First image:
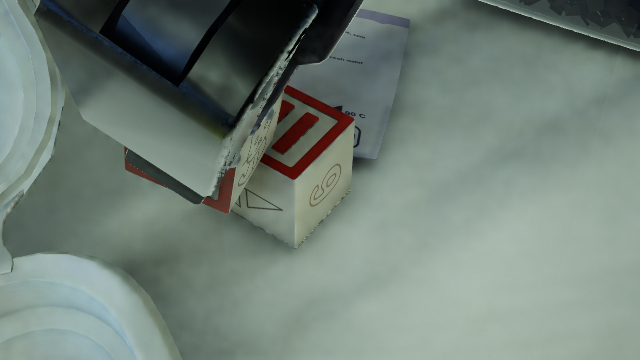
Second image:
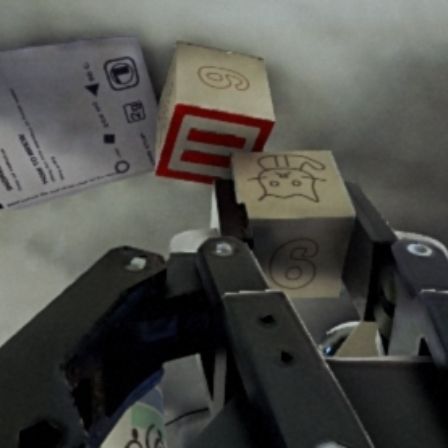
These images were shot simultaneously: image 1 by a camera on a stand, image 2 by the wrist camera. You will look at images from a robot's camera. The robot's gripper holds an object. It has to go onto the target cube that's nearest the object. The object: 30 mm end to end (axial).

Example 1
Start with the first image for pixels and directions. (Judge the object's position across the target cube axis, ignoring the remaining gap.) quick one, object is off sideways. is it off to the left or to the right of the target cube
to the left
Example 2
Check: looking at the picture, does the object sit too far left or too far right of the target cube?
Too far left
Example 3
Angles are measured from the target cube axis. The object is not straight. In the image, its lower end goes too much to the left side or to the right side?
left
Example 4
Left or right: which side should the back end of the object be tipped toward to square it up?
Left
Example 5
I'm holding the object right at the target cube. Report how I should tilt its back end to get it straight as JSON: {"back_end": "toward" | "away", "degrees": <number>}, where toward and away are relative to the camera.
{"back_end": "away", "degrees": 5}
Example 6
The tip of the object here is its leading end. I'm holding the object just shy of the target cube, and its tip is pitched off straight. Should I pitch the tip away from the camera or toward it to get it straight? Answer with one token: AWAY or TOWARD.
TOWARD
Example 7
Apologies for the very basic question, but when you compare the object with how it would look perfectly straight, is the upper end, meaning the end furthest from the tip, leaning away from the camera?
No
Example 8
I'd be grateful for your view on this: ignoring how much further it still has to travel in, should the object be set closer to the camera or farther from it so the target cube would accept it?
farther
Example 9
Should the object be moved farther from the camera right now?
Yes
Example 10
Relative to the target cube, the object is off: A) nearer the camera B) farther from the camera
A
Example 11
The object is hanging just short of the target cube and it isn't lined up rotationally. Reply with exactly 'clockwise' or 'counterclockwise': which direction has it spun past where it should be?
counterclockwise
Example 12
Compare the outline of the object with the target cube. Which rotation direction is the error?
Counterclockwise
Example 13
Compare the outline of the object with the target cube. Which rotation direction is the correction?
Clockwise
